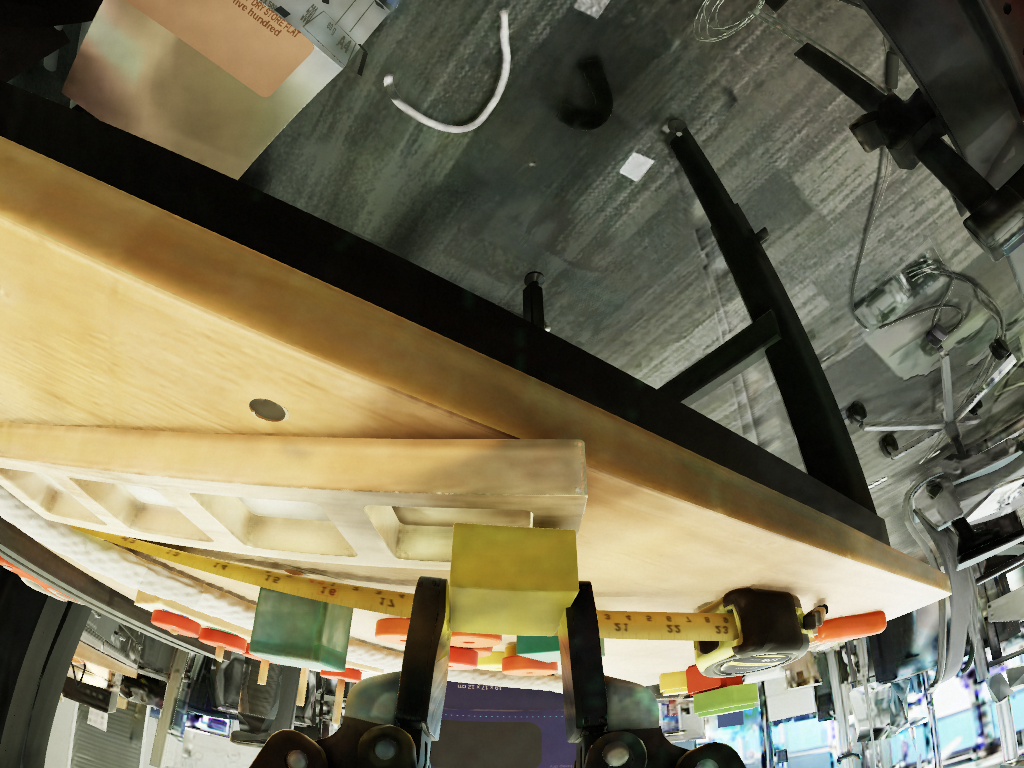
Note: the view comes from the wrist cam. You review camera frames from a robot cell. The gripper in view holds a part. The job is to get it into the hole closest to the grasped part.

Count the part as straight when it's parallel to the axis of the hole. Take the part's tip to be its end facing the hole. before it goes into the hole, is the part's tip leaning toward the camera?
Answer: no
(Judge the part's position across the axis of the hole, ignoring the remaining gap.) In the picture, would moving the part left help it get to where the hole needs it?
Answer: Yes
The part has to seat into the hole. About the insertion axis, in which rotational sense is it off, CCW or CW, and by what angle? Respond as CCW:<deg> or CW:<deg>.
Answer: CW:7
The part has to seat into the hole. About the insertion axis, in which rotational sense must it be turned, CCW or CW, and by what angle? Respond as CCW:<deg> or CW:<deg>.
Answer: CCW:7
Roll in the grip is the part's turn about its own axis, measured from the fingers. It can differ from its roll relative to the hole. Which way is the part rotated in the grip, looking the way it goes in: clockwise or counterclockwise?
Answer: clockwise
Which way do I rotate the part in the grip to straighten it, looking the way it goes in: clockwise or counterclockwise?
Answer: counterclockwise
